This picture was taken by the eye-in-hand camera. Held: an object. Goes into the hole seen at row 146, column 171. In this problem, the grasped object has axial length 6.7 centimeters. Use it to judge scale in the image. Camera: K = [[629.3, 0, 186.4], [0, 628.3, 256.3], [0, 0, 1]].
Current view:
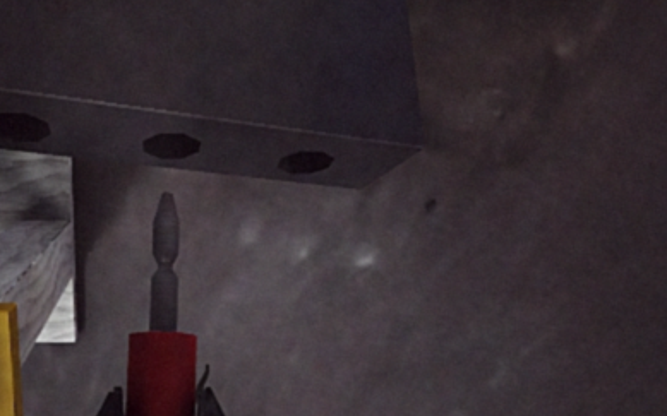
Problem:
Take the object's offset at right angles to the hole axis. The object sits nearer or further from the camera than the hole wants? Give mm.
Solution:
Nearer, 21.8 mm.
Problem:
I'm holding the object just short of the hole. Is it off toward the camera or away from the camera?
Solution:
It's off toward the camera.
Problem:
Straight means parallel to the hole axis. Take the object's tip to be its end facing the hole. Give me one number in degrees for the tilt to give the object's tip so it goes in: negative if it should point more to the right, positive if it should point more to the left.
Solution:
+2°
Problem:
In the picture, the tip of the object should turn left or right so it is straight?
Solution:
left
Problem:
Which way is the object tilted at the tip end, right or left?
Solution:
Right
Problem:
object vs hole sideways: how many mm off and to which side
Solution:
1.0 mm, left
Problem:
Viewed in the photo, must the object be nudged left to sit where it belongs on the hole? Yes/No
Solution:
No
